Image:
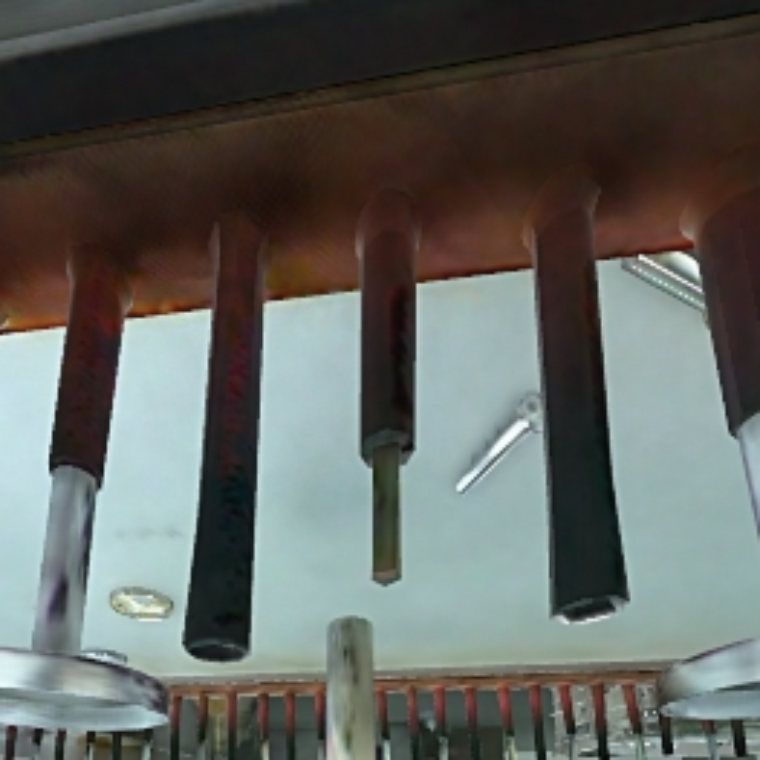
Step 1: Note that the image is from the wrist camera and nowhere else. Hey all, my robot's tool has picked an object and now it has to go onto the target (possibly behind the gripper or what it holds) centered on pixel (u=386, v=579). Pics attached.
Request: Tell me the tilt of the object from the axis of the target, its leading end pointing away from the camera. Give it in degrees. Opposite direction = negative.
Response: +5

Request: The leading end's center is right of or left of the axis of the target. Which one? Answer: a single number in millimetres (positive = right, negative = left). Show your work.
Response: Leading end at (350, 627), target at (386, 579)
Gap along the axis ≈ 12.9 mm
Pushed straight on, it lands at (349, 583)
Its miss has a component of 37.2 px left
Scale that way ≈ 3.64 px/mm
Offset = 37.2 / 3.64 = 10.2 mm
=> -10.2

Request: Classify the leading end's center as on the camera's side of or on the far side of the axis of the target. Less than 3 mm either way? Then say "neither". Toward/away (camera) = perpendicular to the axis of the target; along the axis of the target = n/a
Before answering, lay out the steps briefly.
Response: Leading end at (350, 627), target at (386, 579)
Gap along the axis ≈ 12.9 mm
Pushed straight on, it lands at (349, 583)
Its miss has a component of 2.3 px away from the camera
Scale that way ≈ 1.74 px/mm
Offset = 2.3 / 1.74 = 1.3 mm
=> neither

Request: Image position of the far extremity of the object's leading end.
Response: (351, 637)

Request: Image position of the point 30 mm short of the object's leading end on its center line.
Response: (350, 734)

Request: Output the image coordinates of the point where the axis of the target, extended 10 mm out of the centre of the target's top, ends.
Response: (387, 613)

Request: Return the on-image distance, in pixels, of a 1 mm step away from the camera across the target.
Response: 1.8
